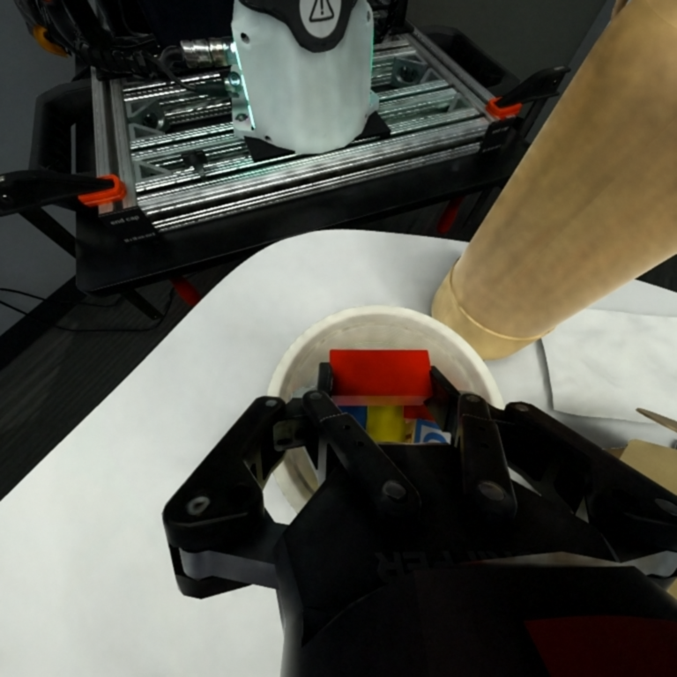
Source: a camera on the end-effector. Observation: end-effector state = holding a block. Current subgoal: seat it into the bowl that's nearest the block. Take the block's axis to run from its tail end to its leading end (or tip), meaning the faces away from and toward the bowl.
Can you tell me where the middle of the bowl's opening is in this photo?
(386, 408)
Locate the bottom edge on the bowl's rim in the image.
(395, 542)
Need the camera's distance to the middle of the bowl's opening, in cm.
18.2 cm
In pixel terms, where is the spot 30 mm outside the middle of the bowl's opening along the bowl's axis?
(396, 399)
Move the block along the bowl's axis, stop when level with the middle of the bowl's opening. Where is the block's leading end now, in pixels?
(373, 385)
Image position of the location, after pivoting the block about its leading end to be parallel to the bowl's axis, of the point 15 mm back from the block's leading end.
(377, 378)
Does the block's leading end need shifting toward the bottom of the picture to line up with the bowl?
yes
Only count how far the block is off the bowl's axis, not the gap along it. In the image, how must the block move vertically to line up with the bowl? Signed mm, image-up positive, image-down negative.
-15.4 mm
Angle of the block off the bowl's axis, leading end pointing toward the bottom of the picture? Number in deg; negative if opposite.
+2
